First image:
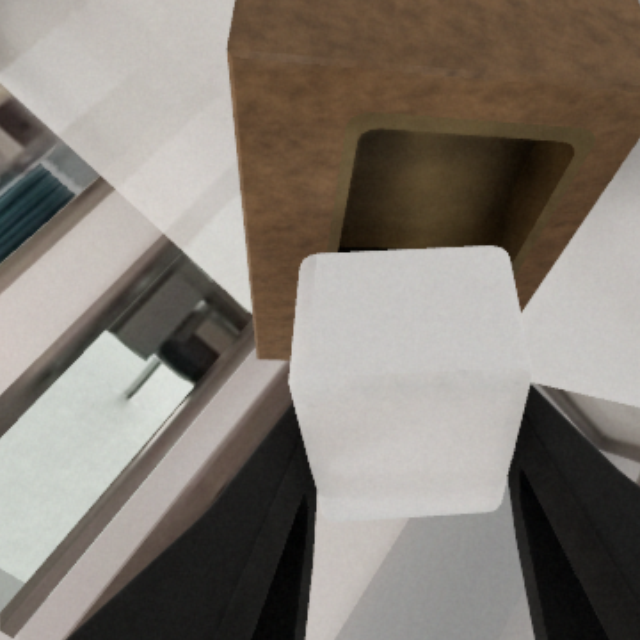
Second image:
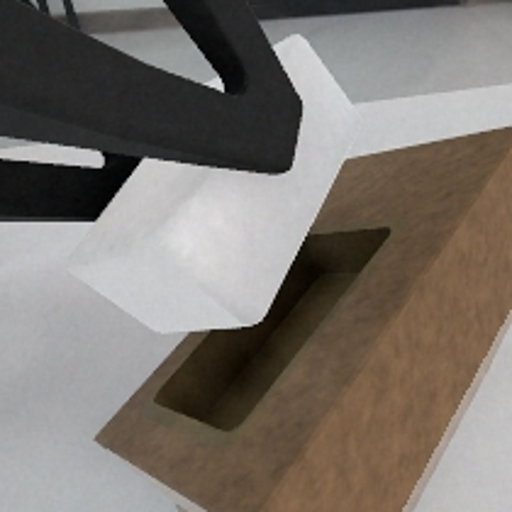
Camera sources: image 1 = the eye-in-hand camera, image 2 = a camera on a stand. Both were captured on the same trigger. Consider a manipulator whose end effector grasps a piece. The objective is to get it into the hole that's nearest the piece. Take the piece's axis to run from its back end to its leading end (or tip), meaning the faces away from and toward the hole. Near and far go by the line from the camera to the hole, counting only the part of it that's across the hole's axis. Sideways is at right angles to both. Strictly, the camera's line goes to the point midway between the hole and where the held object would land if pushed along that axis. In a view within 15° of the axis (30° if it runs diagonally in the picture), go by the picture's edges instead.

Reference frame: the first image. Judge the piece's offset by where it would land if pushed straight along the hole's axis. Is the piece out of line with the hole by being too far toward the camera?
No
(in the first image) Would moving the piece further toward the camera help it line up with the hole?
Yes
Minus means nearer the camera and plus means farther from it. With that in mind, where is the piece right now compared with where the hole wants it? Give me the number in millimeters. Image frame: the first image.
+8.0 mm
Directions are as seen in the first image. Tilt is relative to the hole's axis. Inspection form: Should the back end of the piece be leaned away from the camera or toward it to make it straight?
The back end should be leaned 9.0° away from the camera.
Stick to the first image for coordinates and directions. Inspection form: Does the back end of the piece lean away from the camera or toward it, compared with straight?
The back end leans 9.0° toward the camera.
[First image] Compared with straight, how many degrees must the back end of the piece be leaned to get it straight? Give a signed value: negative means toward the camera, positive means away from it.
+9.0°
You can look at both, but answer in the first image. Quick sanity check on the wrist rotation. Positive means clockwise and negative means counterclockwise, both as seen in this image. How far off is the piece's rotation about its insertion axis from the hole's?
-9.6°
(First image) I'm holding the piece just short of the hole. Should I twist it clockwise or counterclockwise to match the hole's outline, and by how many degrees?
Clockwise, 9.6 degrees.
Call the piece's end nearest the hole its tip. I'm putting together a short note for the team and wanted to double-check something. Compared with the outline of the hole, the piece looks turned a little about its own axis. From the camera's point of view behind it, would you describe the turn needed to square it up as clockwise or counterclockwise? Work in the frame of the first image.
Clockwise
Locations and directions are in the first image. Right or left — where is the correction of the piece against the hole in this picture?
Right
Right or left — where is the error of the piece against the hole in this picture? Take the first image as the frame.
Left
